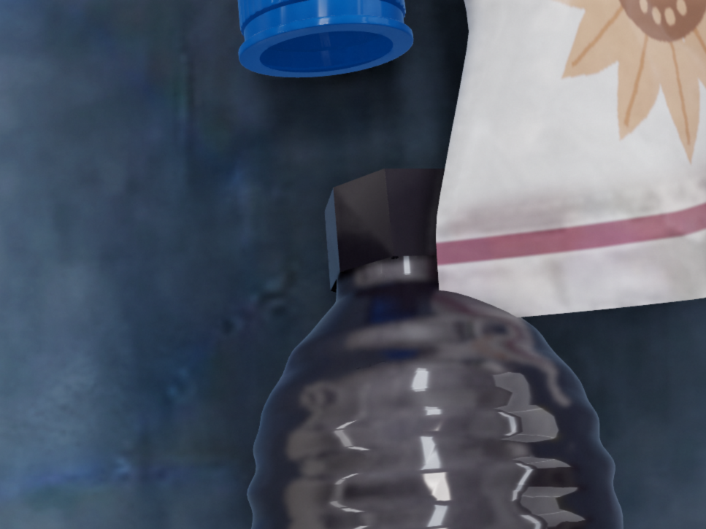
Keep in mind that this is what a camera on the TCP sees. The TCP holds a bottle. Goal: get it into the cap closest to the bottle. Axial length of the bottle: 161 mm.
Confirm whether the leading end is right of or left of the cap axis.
right
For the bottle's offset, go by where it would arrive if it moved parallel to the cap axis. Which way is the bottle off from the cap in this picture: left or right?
right
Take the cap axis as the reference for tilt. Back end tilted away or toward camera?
toward
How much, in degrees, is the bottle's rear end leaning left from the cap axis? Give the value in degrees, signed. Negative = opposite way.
1
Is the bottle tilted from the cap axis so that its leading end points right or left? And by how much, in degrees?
right, 1°
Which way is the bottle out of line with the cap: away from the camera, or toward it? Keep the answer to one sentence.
It is out of line toward the camera.
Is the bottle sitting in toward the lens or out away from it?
in
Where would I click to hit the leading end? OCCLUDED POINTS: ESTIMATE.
(397, 199)
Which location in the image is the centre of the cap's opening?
(326, 53)
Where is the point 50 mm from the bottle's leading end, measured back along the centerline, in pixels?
(429, 495)
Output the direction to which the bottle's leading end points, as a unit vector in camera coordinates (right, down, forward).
[-0.07, -0.95, 0.30]
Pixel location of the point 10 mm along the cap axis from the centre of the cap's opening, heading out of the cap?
(332, 106)
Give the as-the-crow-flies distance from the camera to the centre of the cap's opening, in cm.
15.2 cm
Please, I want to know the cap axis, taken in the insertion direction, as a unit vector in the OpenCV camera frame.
[-0.11, -0.99, 0.00]
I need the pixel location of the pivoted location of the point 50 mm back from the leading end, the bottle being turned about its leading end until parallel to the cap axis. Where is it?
(428, 484)
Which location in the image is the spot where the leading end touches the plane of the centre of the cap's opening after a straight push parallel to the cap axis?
(379, 31)
